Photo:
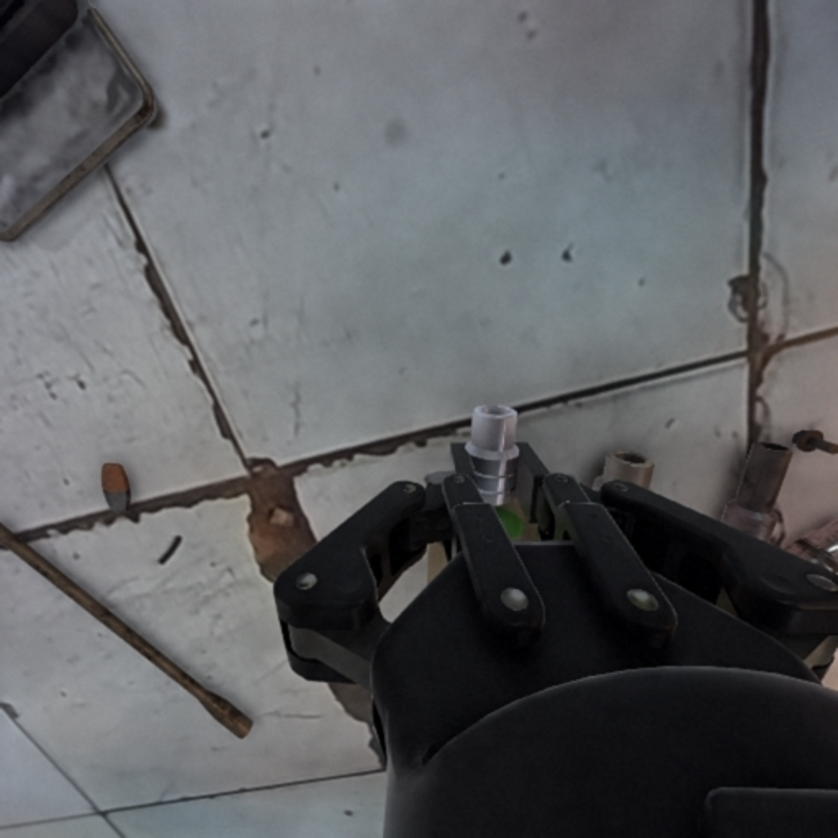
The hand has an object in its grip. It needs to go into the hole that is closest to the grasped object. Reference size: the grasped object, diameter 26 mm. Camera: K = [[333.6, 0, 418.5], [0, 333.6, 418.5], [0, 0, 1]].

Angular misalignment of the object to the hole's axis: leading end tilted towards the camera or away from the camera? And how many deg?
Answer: 0 deg
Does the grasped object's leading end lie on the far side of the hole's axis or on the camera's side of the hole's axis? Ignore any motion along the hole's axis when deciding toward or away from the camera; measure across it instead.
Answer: far side
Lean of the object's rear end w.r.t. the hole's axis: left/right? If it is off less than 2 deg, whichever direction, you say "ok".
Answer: ok
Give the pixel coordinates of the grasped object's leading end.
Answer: [488, 492]
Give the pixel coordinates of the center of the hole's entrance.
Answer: [494, 521]
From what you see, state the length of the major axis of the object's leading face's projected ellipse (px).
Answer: 54 px
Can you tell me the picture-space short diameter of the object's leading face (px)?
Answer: 26 px
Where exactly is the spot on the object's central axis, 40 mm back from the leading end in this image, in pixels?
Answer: [494, 415]
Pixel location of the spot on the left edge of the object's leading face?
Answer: [462, 488]
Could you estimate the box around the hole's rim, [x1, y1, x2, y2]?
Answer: [467, 506, 522, 539]
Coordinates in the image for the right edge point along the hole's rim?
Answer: [522, 526]
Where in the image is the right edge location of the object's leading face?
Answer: [516, 495]
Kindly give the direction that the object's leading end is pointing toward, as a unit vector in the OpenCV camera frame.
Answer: [0.00, 0.95, 0.31]
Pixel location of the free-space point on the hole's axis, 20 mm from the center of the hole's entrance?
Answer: [497, 485]
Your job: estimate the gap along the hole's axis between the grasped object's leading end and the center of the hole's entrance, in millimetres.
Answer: 13.9 mm
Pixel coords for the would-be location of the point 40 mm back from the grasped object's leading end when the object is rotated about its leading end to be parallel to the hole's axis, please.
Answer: [494, 414]
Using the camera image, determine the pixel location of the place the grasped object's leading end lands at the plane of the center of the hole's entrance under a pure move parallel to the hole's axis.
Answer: [487, 516]
